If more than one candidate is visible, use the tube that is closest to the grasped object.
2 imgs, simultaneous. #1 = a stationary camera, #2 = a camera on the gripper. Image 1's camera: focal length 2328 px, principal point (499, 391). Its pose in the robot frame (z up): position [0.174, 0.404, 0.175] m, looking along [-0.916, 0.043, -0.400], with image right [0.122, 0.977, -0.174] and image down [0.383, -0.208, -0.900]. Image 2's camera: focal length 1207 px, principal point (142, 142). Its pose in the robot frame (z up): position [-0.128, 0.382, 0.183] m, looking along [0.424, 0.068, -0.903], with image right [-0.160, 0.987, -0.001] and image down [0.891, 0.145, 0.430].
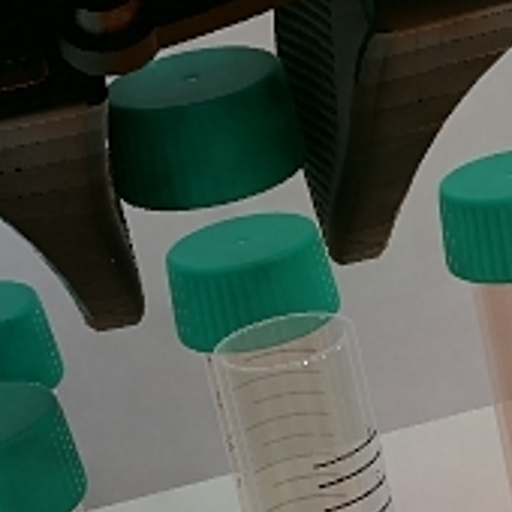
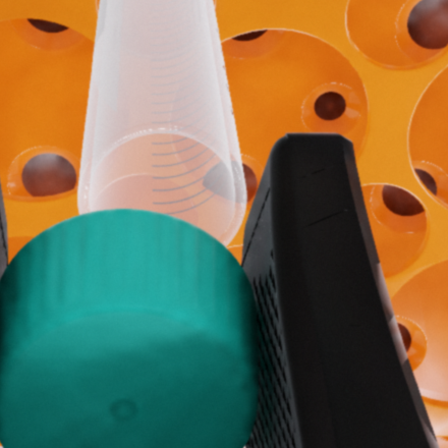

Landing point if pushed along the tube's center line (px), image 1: (254, 347)
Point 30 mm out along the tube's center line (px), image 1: (225, 89)
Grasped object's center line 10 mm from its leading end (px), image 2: (123, 400)
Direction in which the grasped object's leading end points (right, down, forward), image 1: [0.15, 0.88, 0.45]
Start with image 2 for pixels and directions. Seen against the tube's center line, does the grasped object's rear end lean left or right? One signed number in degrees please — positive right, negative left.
0.3
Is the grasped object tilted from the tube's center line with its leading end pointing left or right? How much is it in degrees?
Left, 0.3°
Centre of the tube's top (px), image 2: (162, 200)
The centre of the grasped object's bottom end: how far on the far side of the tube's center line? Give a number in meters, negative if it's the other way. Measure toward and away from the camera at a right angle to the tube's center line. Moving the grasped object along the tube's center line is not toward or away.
-0.0004
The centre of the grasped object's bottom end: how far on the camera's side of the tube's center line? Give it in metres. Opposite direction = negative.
0.0004
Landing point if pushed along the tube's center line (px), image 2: (127, 196)
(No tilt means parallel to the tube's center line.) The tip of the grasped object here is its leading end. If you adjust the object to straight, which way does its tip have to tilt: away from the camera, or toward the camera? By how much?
Away from the camera, 3.2 degrees
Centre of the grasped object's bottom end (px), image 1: (212, 172)
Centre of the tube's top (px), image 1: (283, 340)
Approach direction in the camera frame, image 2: [0.00, -0.43, 0.90]
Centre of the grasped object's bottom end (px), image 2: (124, 318)
